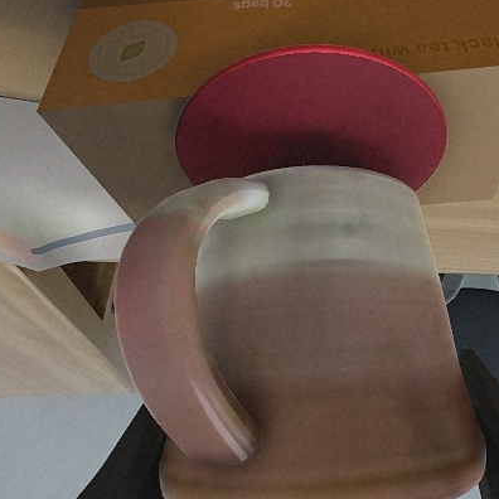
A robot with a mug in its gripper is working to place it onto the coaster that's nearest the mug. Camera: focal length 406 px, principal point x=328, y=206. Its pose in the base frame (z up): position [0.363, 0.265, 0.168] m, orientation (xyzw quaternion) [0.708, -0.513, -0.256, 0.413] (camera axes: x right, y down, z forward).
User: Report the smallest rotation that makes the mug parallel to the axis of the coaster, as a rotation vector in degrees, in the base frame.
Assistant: [-3, 8, 0]
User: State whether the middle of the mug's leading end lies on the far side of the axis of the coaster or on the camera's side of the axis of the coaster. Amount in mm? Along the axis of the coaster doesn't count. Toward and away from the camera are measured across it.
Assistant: 14.9 mm to the far side
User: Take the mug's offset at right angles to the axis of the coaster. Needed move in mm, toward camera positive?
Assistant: 14.9 mm
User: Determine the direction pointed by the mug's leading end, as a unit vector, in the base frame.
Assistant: [0.15, 0.05, -0.99]
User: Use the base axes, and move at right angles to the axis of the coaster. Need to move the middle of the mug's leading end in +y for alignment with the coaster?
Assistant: yes
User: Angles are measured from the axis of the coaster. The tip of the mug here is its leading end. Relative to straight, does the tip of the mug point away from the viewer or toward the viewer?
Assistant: toward
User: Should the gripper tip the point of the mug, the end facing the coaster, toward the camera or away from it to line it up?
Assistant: Away from it
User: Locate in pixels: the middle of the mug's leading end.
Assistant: x=313, y=211
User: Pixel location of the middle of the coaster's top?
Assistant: x=314, y=162
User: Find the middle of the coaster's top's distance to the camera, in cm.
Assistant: 14.1 cm
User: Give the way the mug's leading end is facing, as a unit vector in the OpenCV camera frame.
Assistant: [-0.06, -0.92, 0.39]
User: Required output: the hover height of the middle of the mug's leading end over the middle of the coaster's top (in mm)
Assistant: 10.6
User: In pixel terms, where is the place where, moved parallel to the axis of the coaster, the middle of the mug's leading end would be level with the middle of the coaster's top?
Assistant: x=312, y=187
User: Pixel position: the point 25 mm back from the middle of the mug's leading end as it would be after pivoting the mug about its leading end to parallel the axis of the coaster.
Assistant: x=316, y=276
